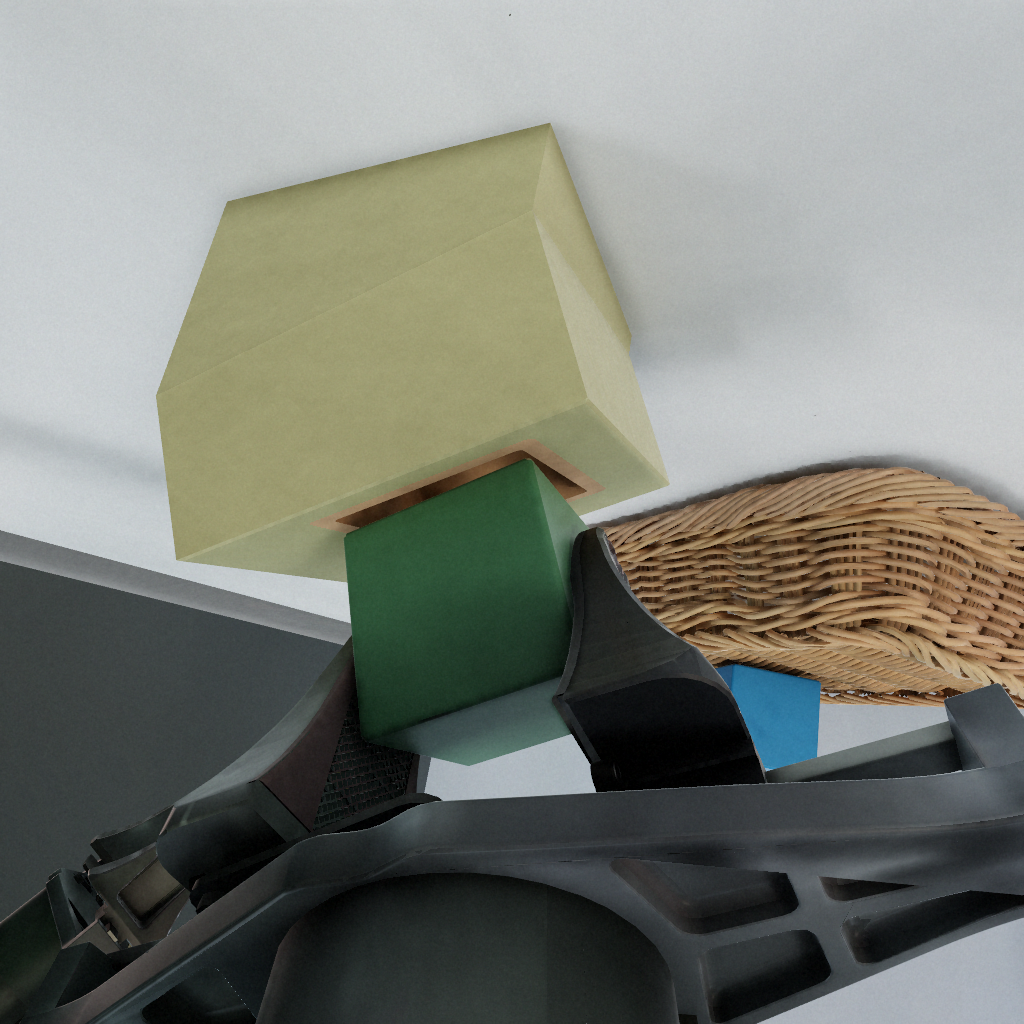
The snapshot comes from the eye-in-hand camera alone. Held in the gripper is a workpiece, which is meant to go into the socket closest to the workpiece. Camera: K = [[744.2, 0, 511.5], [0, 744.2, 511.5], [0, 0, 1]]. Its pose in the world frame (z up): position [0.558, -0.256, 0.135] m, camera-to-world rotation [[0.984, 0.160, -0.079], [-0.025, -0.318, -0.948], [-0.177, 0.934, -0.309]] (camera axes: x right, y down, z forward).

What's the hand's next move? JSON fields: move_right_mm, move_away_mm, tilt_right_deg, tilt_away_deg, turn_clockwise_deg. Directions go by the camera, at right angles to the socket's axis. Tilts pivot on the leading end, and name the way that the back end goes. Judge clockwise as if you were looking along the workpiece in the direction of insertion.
{"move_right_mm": -0.2, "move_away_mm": 2.3, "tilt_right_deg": 1, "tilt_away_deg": 14, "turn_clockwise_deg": -3}

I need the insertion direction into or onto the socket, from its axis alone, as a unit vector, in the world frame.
[-0.40, 0.05, -0.91]

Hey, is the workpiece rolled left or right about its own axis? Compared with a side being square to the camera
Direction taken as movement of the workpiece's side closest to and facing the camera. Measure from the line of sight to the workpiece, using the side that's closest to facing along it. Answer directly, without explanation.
Left

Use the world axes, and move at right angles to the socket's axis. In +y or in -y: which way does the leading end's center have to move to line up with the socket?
-y

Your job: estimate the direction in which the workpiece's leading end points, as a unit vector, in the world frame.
[-0.38, -0.19, -0.91]

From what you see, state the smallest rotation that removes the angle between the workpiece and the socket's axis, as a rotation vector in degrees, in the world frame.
[13, 1, -6]

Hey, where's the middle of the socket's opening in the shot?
(470, 505)

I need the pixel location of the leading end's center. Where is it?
(478, 534)

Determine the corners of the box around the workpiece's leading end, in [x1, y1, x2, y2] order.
[340, 453, 596, 595]

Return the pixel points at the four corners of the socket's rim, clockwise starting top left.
(333, 521), (522, 448), (588, 491), (432, 546)

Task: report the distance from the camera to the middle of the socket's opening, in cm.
19.6 cm

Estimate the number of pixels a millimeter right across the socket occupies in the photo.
3.8

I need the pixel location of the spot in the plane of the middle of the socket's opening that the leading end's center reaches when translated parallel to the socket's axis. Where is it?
(470, 502)

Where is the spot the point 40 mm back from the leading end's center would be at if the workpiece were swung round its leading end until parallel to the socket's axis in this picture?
(515, 689)

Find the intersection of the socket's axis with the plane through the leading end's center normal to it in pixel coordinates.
(477, 536)
